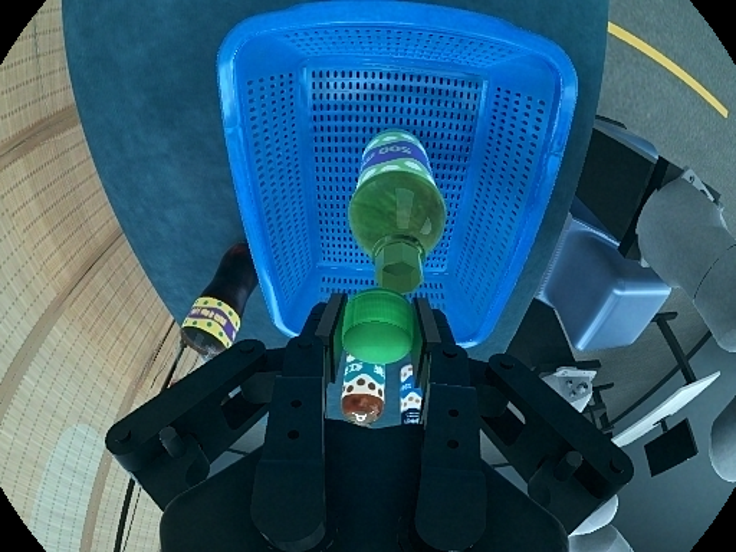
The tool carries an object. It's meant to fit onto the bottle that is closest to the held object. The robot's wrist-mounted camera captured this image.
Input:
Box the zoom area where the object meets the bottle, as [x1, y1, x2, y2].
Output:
[300, 230, 450, 380]
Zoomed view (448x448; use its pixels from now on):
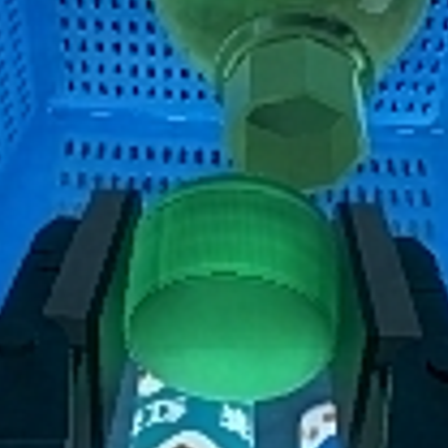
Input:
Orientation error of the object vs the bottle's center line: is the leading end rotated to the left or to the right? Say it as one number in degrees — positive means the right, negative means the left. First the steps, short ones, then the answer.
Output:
Leading end at [235, 249]
10 mm back along its center line: [232, 299]
If it were straight, that would be at [232, 302]
The difference has a component of 0.4 px to the left
At about 7.05 px/mm, that's 0.4 / 7.05 = 0.1 mm
Its back end leans asin(0.1 / 10) = 1° that way, so its leading end points to the right
Answer: +1
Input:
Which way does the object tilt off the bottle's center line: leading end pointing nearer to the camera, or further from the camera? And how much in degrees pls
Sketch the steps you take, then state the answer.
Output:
If it were straight, the object would be seen about 49° from end-on
It's seen about 46° from end-on
Its back end leans 49 - 46 = 3° nearer to the camera, so its leading end points further from the camera
Answer: Further, 3°
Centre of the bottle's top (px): [295, 146]
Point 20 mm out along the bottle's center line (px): [297, 233]
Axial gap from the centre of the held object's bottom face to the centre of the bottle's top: 24.0 mm
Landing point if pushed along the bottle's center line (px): [240, 142]
